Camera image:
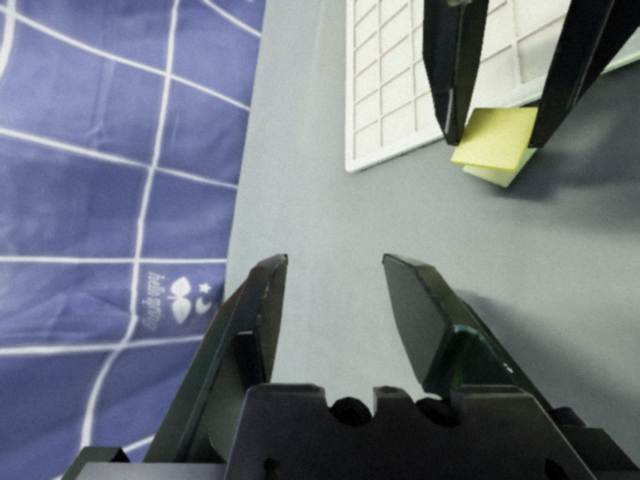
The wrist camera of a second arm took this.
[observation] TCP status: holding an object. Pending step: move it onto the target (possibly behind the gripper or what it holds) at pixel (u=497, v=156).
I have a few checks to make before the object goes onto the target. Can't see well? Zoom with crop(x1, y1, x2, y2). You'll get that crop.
crop(400, 60, 610, 270)
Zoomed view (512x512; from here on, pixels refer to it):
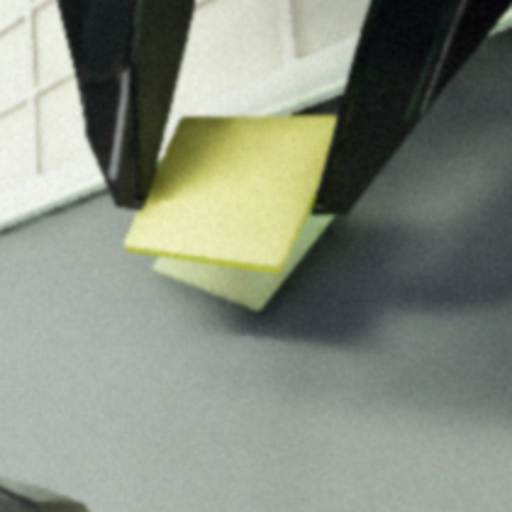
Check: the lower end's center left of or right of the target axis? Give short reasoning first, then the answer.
Lower end at (228, 194), target at (238, 235)
Gap along the axis ≈ 32.5 mm
Pushed straight on, it lands at (263, 250)
Its miss has a component of 23.5 px right
Scale that way ≈ 5.59 px/mm
Offset = 23.5 / 5.59 = 4.2 mm
=> right
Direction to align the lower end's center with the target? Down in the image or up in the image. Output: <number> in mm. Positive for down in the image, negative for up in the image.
-5.5
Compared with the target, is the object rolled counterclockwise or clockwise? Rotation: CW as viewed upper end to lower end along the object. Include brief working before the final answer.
Across its lower end, its midline runs from (153, 188) to (315, 201)
Matched to the target, that would run from (161, 175) to (304, 217)
So it's rolled about 13° counterclockwise
=> counterclockwise
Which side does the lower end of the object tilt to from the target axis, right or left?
left
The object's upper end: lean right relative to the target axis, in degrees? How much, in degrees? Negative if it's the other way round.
9
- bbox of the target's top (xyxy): [149, 166, 347, 308]
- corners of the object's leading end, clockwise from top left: (182, 124), (353, 125), (279, 274), (125, 251)
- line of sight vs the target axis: 25°
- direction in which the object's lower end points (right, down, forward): [0.64, 0.12, 0.76]
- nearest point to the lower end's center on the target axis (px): (198, 178)
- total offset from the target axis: 6.9 mm
